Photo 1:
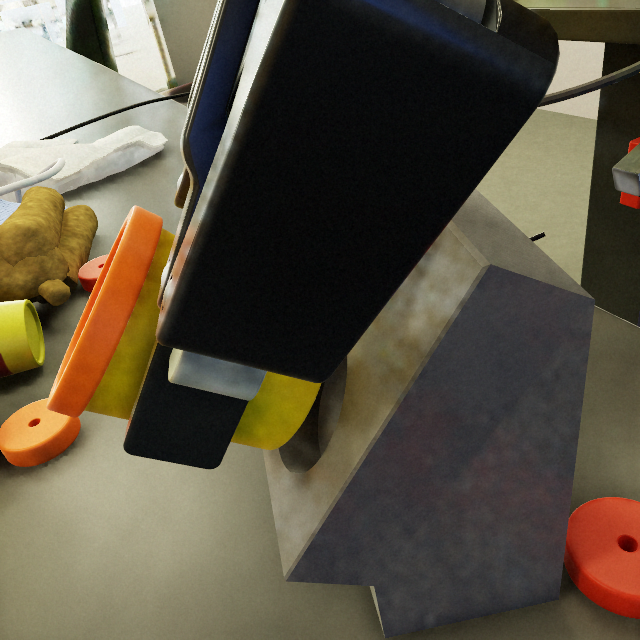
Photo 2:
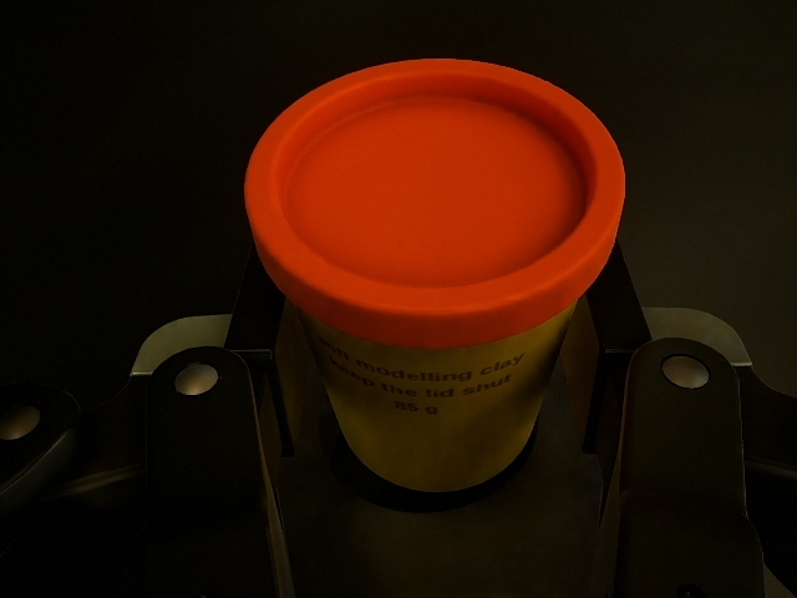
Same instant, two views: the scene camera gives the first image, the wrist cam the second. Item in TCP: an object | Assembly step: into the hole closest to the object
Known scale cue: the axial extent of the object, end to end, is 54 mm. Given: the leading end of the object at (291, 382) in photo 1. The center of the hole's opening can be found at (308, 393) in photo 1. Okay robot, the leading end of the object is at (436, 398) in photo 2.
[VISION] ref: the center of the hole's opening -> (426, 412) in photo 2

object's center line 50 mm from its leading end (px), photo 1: (108, 312)
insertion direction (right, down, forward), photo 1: [0.89, 0.23, 0.39]
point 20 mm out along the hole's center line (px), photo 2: (416, 336)
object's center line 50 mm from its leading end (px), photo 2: (432, 187)
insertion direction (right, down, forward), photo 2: [0.12, 0.76, 0.64]
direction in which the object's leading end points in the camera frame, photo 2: [0.05, 0.66, 0.75]
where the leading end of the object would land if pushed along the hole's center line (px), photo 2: (438, 415)
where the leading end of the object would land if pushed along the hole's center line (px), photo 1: (307, 385)

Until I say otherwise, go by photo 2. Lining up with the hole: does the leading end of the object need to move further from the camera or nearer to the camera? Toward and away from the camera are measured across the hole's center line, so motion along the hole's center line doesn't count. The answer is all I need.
further

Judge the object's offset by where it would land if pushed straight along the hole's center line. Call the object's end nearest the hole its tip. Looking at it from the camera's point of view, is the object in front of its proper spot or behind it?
front

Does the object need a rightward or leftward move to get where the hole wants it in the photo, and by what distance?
Leftward, 2 mm

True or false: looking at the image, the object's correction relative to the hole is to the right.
False

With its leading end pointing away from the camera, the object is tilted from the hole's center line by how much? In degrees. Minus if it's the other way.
+8

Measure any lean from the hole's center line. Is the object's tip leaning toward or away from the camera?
It's leaning away from the camera.

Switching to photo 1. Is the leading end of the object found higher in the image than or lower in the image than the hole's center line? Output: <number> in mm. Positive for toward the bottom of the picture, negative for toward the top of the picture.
-2

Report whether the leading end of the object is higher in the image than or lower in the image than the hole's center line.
higher

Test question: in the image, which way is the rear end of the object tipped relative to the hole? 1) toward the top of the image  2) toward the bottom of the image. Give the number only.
1
